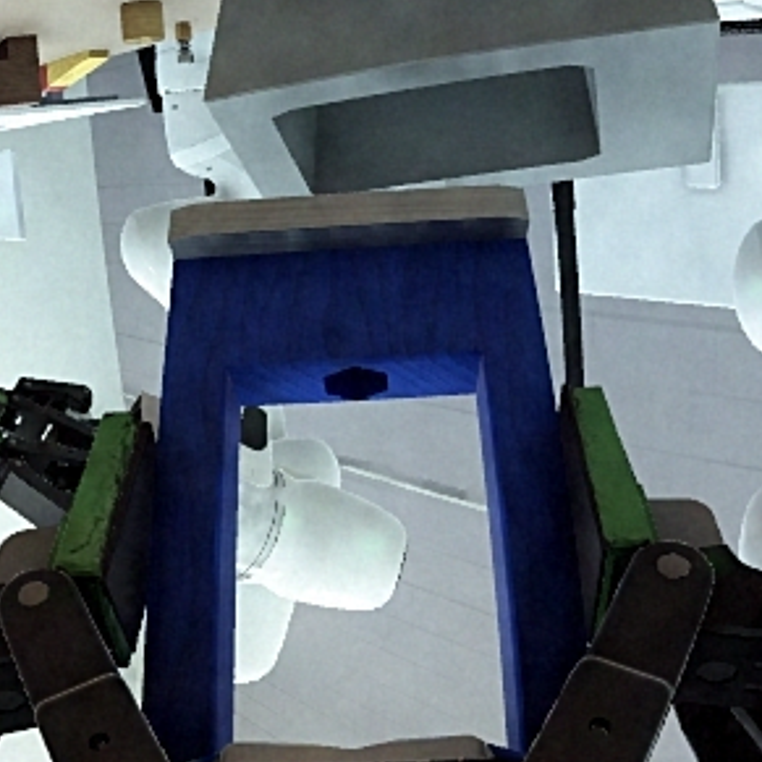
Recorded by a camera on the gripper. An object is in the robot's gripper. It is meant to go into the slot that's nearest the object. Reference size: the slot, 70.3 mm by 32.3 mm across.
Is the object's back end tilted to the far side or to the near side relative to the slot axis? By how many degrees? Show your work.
If it were straight, the object would be seen about 56° from end-on
It's seen about 53° from end-on
Its back end leans 56 - 53 = 3° to the near side, so its leading end points to the far side
Final answer: 3° to the near side

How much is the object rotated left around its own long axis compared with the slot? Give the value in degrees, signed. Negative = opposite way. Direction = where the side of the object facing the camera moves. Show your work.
Across its leading end, its midline runs from [184, 250] to [517, 230]
Matched to the slot, that would run from [195, 270] to [516, 207]
So it's rolled about 13° right
Final answer: -13

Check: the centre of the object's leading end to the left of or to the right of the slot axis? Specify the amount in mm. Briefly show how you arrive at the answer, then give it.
Leading end at [350, 239], slot at [441, 134]
Gap along the axis ≈ 29.6 mm
Pushed straight in, it lands at [353, 128]
Its miss has a component of 88.1 px left
Scale that way ≈ 4.51 px/mm
Offset = 88.1 / 4.51 = 19.5 mm
Final answer: 19.5 mm left

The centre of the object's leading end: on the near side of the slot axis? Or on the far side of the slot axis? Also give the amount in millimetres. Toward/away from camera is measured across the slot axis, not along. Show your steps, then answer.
Leading end at [350, 239], slot at [441, 134]
Gap along the axis ≈ 29.6 mm
Pushed straight in, it lands at [353, 128]
Its miss has a component of 6.7 px to the near side
Scale that way ≈ 2.93 px/mm
Offset = 6.7 / 2.93 = 2.3 mm
Final answer: 2.3 mm to the near side

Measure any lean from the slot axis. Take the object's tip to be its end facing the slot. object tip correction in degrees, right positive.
4

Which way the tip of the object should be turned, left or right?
It should be turned to the right.

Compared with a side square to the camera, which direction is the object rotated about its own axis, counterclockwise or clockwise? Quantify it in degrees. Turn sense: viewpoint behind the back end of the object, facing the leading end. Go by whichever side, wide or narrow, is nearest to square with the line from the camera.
2° counterclockwise
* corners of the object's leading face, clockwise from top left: [168, 204], [524, 182], [510, 272], [198, 290]
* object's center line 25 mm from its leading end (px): [354, 347]
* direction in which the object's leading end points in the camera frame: [-0.01, -0.83, 0.56]
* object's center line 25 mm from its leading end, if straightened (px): [346, 351]
